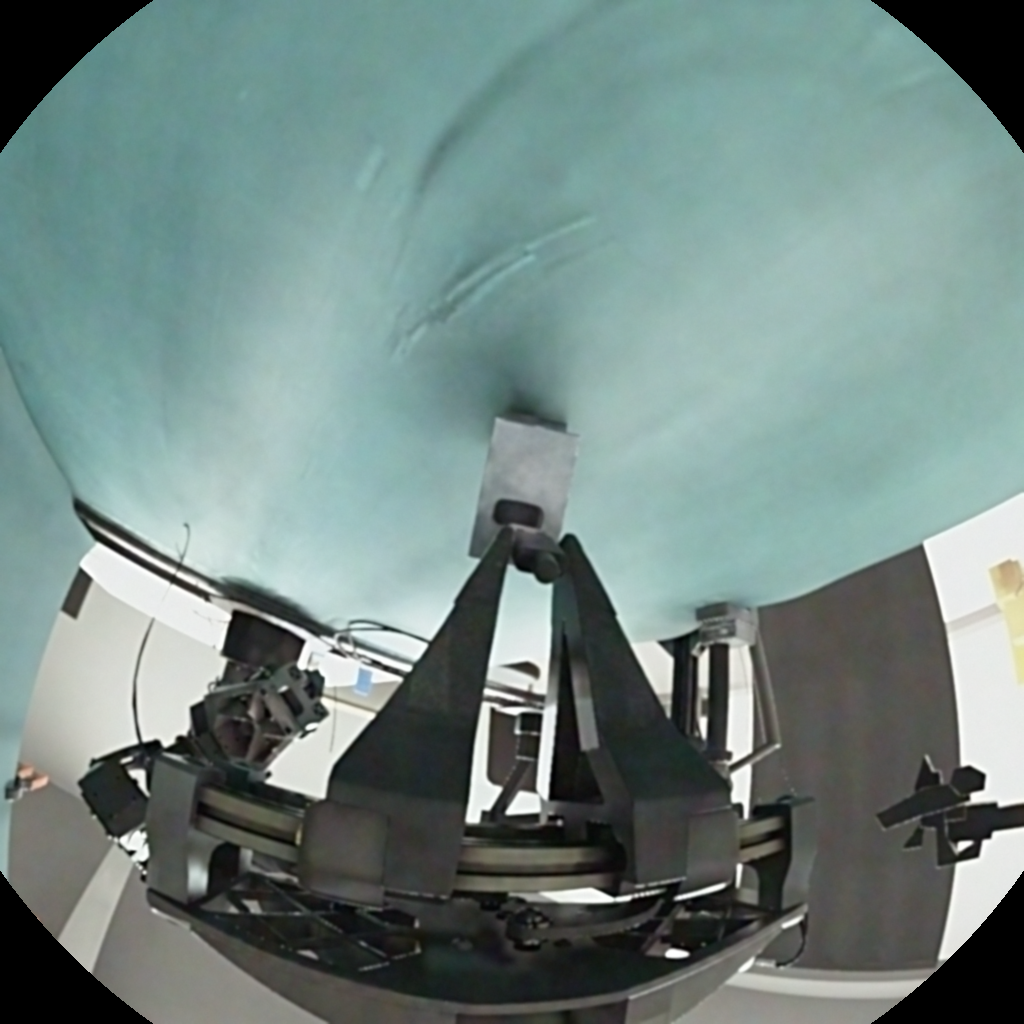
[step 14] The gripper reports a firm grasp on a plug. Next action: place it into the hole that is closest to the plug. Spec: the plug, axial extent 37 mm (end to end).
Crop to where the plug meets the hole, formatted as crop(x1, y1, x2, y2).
crop(450, 460, 580, 590)
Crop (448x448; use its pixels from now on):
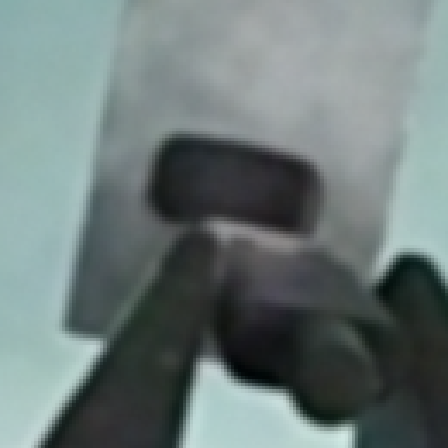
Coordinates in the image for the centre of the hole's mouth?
(233, 193)
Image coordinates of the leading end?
(261, 253)
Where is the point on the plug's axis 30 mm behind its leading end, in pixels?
(317, 357)
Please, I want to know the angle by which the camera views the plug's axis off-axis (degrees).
17°
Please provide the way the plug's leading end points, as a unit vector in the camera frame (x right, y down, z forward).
[-0.11, -0.21, 0.97]
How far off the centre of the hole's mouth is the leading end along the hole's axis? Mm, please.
Can't tell exactly when looking along the axis: about 0 to 10 mm. A side view would help.
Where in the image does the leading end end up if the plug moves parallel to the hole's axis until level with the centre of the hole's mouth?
(259, 250)
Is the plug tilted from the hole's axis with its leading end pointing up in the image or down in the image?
Up
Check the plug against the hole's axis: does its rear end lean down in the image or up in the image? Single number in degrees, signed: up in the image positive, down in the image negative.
-12
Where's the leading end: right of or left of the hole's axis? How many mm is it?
Right, 2.5 mm
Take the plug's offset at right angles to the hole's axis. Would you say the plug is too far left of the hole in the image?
No
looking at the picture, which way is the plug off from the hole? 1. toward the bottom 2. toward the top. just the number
1
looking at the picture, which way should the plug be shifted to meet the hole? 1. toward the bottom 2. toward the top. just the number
2
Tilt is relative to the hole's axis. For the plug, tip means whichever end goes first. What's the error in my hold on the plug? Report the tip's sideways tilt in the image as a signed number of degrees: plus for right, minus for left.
-6°
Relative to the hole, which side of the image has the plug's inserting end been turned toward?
Left
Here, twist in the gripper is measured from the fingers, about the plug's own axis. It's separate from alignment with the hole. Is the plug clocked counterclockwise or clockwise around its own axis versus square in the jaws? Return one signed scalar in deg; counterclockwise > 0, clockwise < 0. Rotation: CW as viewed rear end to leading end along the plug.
-1
